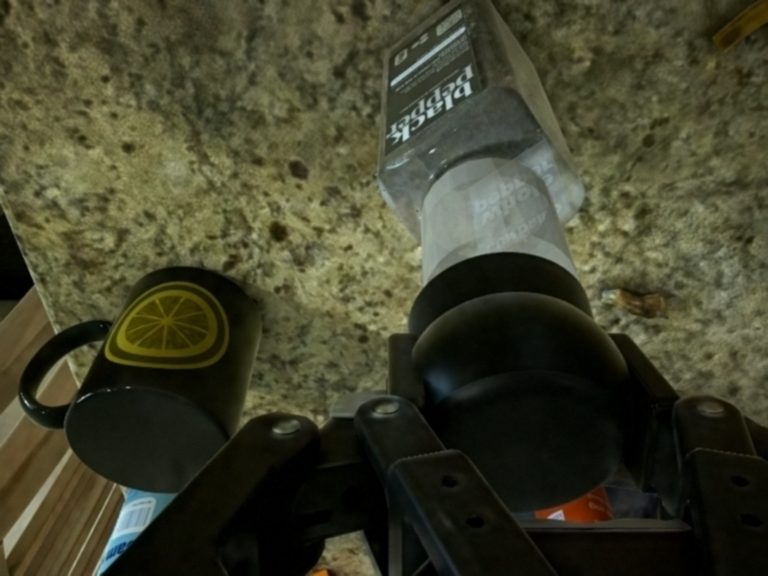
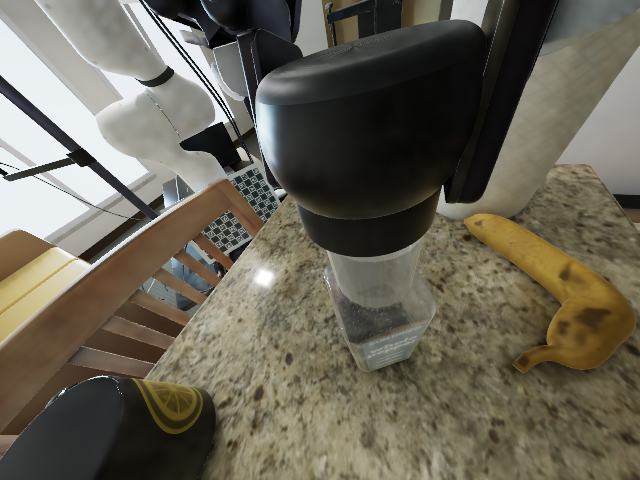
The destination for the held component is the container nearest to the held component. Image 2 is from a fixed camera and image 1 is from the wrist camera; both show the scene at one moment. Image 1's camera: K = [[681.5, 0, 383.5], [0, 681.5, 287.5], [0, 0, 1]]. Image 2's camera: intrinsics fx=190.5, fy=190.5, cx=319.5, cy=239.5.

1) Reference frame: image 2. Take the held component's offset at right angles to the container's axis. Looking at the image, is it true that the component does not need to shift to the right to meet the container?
No
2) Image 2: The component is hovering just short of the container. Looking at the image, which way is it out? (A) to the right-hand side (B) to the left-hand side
B
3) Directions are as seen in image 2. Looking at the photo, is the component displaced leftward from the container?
Yes
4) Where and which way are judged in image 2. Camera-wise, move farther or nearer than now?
Farther
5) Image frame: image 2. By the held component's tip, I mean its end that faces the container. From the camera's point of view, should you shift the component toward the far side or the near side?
The far side
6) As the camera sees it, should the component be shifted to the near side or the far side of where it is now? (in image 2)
the far side
